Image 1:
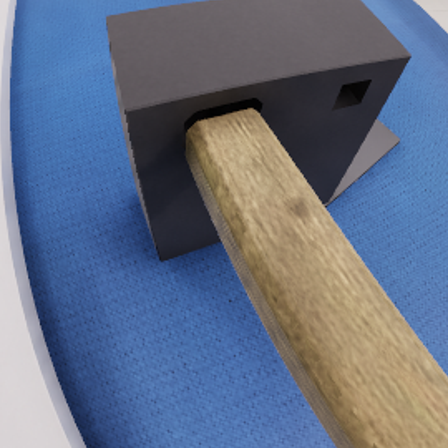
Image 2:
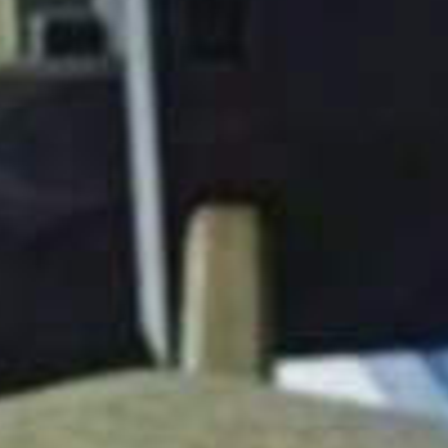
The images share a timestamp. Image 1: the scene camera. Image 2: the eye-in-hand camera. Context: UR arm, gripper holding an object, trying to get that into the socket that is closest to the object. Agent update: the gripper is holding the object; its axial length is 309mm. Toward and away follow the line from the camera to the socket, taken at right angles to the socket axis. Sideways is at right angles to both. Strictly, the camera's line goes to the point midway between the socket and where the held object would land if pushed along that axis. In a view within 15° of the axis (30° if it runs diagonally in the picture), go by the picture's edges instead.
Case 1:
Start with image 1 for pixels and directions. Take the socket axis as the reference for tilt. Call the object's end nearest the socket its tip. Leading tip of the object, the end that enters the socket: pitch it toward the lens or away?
Toward the lens
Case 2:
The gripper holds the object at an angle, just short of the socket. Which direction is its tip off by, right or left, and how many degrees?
Left, 3 degrees
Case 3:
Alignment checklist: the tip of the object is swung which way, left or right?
left
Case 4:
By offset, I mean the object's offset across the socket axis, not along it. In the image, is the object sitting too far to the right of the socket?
No
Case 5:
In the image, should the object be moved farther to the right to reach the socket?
Yes
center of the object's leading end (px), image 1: (221, 132)
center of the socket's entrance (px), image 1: (221, 125)
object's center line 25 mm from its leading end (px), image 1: (272, 225)
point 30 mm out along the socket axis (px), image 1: (281, 247)
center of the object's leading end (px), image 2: (233, 254)
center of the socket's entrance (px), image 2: (230, 247)
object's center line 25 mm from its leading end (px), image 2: (233, 296)
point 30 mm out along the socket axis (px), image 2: (259, 294)
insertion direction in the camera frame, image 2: [-0.12, -0.46, 0.88]
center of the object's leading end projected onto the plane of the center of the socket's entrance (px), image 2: (232, 252)
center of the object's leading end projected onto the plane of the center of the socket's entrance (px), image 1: (218, 126)
